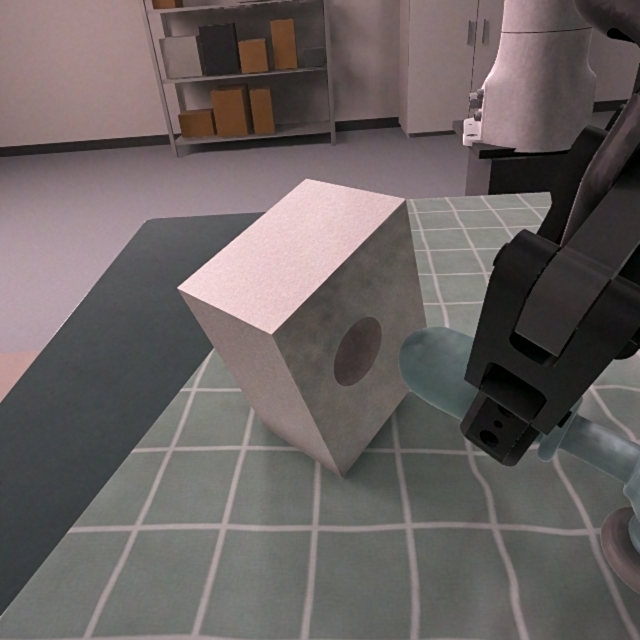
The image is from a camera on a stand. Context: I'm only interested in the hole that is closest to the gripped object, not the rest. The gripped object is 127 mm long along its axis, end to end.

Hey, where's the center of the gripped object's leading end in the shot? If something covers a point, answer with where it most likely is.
[403, 345]
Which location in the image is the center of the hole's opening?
[358, 351]
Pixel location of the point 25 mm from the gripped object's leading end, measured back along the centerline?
[456, 373]
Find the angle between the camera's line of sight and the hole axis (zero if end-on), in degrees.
58.9
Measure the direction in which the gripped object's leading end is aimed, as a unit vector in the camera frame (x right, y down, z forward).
[-0.74, -0.41, 0.53]
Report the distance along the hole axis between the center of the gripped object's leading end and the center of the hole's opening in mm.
14 mm
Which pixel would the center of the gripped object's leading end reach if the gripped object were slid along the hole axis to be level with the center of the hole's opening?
[376, 334]
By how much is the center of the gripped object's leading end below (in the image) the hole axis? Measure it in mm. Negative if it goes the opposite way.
-10
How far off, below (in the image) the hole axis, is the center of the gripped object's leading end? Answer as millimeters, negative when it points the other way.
-10
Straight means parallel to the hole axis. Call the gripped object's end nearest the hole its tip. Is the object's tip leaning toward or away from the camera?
It's leaning toward the camera.
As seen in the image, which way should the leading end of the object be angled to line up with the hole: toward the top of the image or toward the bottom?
bottom
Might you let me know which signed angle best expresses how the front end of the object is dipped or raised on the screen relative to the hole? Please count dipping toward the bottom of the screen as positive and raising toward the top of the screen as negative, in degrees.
-4.7°
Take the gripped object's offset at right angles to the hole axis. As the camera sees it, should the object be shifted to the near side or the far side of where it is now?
the near side
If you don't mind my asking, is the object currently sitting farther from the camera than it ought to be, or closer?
farther
